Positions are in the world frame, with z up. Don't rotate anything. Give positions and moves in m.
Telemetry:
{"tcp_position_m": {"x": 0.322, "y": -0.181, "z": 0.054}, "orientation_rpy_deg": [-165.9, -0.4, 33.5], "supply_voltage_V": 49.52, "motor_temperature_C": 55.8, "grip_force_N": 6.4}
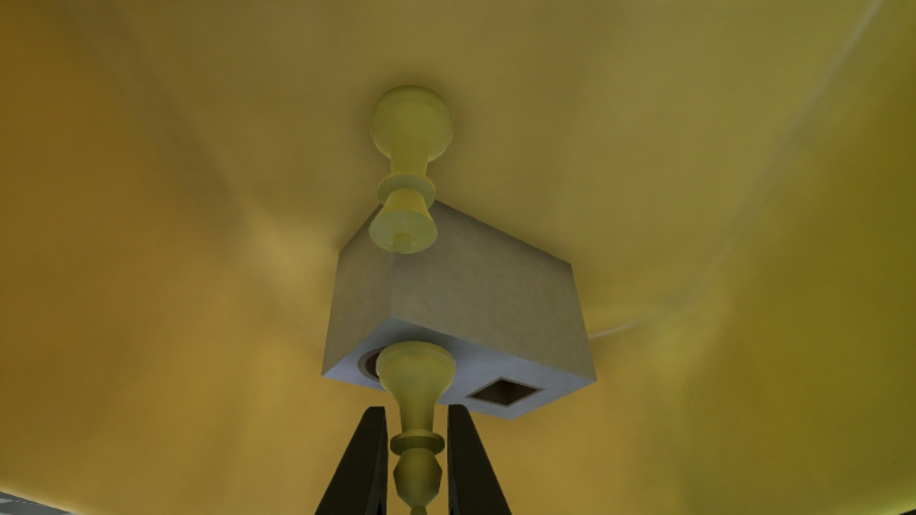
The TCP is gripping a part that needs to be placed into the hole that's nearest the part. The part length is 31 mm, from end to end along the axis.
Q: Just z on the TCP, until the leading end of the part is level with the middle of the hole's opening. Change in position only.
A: {"x": 0.000, "y": 0.000, "z": -0.003}
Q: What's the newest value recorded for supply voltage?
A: 49.52 V
